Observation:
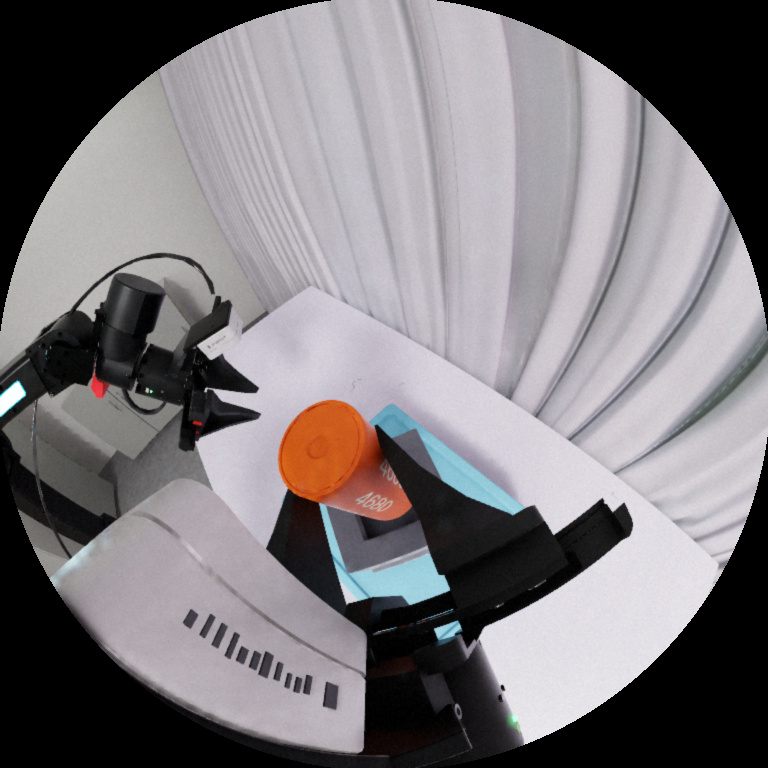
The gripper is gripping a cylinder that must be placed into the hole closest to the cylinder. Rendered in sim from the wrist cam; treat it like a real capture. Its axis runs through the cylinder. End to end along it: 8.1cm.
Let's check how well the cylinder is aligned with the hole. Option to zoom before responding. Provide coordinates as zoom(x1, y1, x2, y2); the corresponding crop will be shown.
zoom(250, 400, 470, 620)
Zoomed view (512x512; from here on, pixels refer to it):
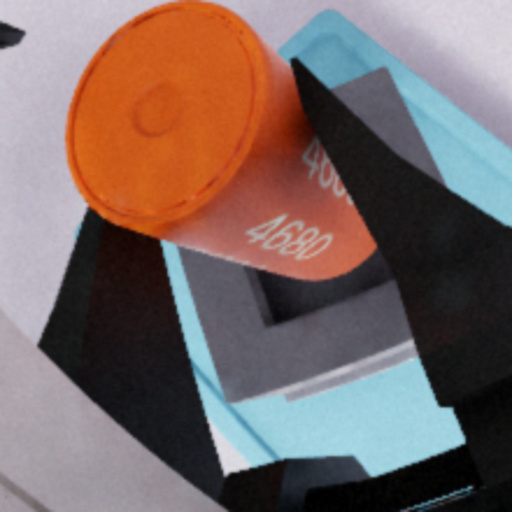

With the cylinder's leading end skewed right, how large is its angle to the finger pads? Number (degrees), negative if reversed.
0

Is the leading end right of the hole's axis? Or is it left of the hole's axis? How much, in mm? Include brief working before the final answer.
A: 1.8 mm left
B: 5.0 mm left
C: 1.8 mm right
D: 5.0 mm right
Leading end at (317, 202), hole at (312, 230)
Gap along the axis ≈ 19.7 mm
Pushed straight in, it lands at (327, 217)
Its miss has a component of 15.6 px right
Scale that way ≈ 3.1 px/mm
Offset = 15.6 / 3.1 = 5.0 mm
=> D

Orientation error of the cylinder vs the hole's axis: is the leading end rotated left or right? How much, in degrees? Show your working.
Leading end at (317, 202)
50 mm back along its center line: (234, 155)
If it were straight, that would be at (278, 147)
The difference has a component of 44.7 px left
At about 4.37 px/mm, that's 44.7 / 4.37 = 10.2 mm
Its top leans asin(10.2 / 50) = 12° that way, so its leading end points right
=> Right, 12 deg

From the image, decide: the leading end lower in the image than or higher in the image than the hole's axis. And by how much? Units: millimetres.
Higher, 4.1 mm

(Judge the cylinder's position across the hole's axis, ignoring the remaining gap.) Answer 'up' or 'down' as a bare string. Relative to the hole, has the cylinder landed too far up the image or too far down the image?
up

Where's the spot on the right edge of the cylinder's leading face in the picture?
(394, 194)

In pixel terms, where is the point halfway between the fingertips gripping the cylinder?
(212, 124)

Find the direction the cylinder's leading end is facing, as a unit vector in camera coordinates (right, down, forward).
[0.38, 0.54, 0.76]
